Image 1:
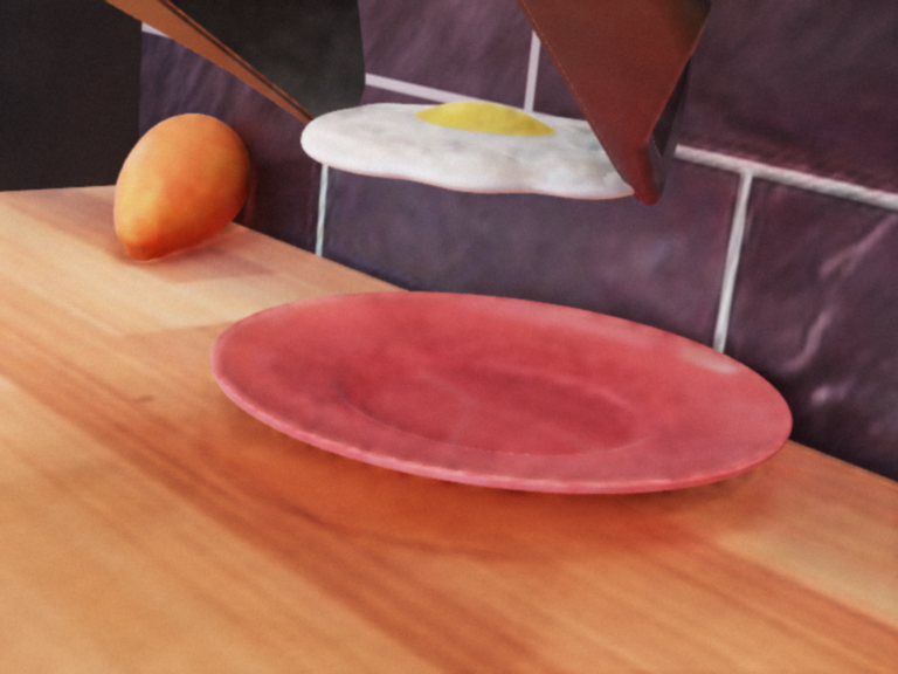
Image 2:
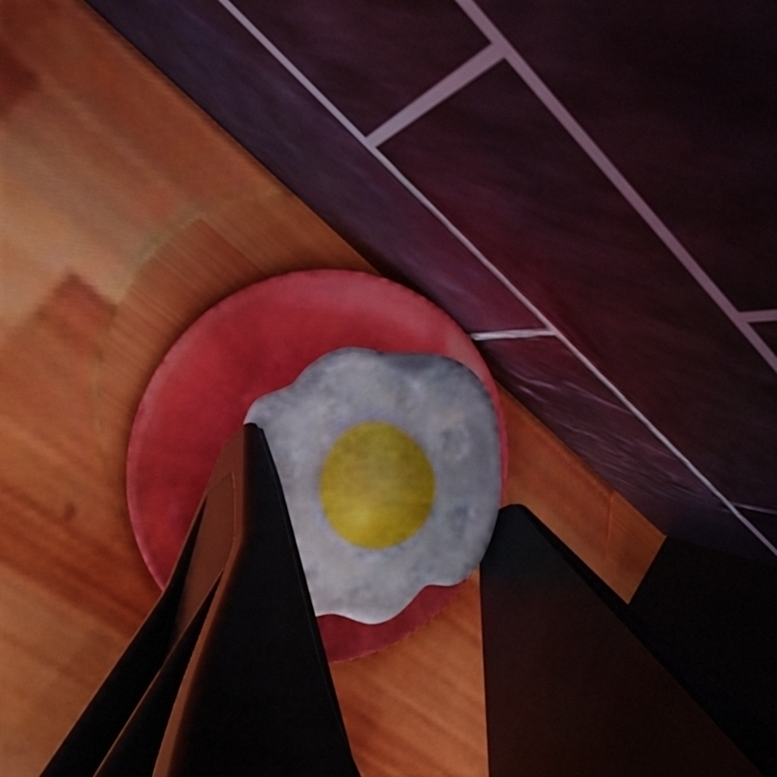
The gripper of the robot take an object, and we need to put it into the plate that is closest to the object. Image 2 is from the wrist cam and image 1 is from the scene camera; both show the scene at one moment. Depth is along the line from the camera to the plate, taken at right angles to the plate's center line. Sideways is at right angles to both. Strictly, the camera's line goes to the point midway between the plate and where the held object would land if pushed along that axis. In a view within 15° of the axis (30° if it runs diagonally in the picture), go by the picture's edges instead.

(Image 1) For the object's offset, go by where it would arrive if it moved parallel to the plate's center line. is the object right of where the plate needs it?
no

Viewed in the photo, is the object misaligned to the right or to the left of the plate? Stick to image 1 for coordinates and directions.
Left

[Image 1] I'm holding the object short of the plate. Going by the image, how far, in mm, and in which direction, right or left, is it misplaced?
7.5 mm, left

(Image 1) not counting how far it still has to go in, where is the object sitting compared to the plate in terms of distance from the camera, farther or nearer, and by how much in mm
farther, 3.8 mm
